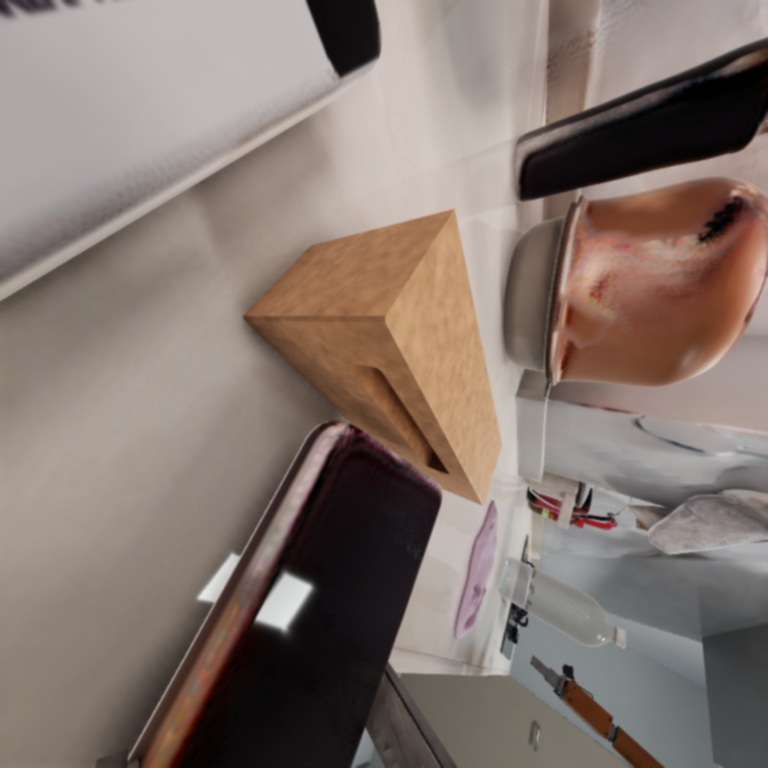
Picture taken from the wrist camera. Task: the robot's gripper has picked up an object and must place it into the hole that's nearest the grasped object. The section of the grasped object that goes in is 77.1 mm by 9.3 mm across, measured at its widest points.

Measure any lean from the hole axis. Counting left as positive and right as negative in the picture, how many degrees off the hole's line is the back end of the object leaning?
-2°
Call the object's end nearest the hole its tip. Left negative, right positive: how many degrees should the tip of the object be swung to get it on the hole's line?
2°
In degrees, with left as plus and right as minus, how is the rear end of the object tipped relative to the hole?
-2°
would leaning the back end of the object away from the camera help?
no
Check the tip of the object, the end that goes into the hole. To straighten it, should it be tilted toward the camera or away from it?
Away from it
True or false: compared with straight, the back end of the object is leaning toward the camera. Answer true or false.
false
